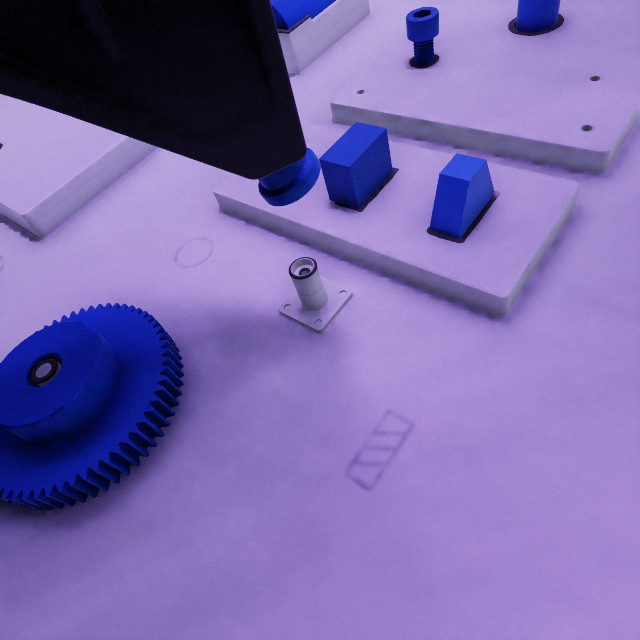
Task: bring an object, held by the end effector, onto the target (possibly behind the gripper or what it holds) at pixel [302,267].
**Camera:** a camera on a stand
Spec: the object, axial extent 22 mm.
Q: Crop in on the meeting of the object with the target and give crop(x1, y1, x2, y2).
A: crop(210, 160, 420, 370)
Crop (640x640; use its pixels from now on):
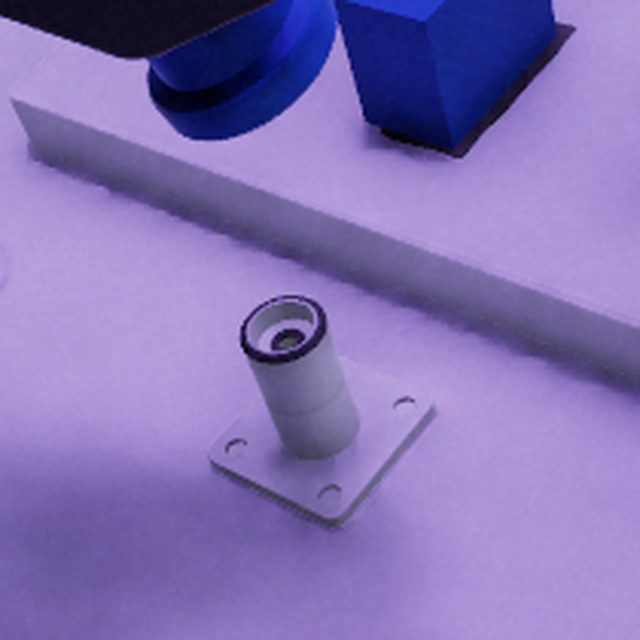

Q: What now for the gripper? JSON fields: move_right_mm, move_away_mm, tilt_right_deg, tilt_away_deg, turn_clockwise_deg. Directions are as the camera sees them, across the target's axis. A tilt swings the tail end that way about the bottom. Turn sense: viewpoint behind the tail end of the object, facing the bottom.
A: {"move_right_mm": -4.8, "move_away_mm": 5.8, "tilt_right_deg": 17, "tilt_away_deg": -1, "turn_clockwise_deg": 0}
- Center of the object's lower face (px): [253, 66]
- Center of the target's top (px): [281, 326]
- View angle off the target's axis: 46 deg
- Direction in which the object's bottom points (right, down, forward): [0.49, 0.48, 0.73]
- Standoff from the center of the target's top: 0.0312 m
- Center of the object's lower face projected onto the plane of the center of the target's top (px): [346, 350]
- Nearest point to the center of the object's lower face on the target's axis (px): [177, 46]
